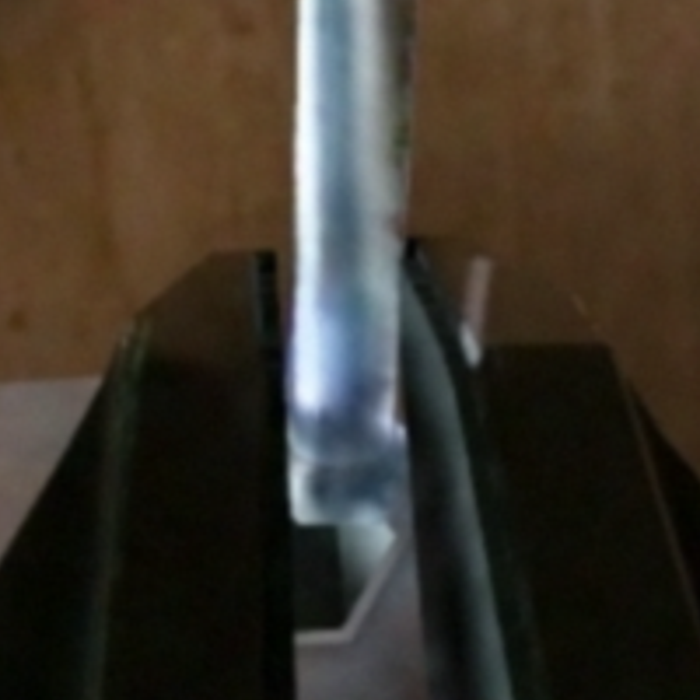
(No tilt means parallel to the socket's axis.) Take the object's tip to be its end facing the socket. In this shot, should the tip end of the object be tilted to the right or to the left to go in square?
It should be tilted to the right.

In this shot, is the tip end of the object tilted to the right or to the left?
It's tilted to the left.

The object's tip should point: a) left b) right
b

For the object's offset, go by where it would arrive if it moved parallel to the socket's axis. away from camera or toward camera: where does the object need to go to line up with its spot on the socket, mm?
toward camera, 2.6 mm

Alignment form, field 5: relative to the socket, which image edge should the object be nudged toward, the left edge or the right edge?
Left edge

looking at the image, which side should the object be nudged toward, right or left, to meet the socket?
left

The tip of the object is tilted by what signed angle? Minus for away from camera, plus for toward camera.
+12°

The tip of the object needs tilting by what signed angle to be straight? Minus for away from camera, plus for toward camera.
-12°
